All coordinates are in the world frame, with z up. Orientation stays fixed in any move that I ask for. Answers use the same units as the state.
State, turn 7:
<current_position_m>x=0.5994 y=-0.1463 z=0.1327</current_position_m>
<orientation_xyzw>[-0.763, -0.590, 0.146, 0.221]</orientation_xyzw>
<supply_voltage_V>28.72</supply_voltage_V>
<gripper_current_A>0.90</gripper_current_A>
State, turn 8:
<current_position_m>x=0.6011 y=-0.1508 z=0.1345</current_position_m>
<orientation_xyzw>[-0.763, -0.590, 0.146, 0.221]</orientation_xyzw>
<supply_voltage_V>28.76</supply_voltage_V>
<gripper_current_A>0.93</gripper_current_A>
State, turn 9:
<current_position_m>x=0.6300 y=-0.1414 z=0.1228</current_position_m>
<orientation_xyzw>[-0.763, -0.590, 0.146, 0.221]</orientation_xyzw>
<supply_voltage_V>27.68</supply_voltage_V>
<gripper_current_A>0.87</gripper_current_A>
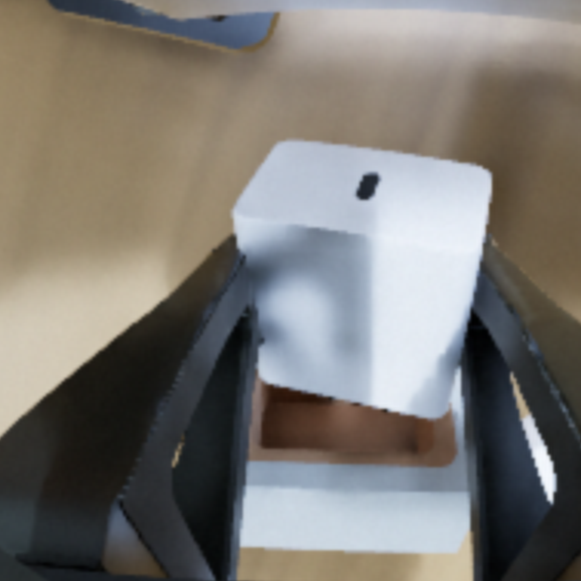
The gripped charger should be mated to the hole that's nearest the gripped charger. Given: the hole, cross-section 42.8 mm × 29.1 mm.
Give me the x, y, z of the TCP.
x=0.6300 y=-0.1414 z=0.1228
